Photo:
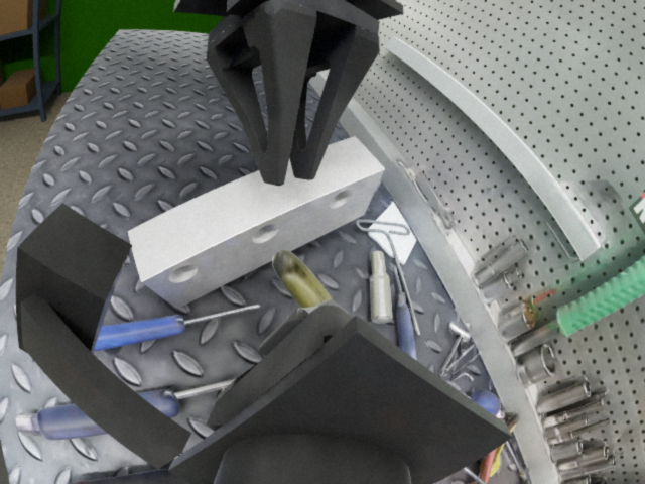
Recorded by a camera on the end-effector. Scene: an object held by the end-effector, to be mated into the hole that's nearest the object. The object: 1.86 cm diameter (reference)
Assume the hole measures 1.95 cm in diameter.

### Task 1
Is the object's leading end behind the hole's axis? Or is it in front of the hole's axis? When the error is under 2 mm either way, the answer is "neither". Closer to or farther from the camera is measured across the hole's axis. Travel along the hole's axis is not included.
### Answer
Behind
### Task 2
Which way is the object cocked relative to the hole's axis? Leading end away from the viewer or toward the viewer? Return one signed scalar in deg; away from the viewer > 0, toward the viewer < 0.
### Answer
+3.1
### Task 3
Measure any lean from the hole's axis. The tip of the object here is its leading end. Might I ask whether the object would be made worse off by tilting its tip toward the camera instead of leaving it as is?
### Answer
No
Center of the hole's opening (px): [266, 233]
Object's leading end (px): [278, 254]
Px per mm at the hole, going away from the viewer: 0.7
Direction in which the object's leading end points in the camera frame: [-0.63, -0.69, 0.36]
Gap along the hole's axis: 15.0 mm
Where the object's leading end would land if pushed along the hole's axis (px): [267, 236]
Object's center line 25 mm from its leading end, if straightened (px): [298, 287]
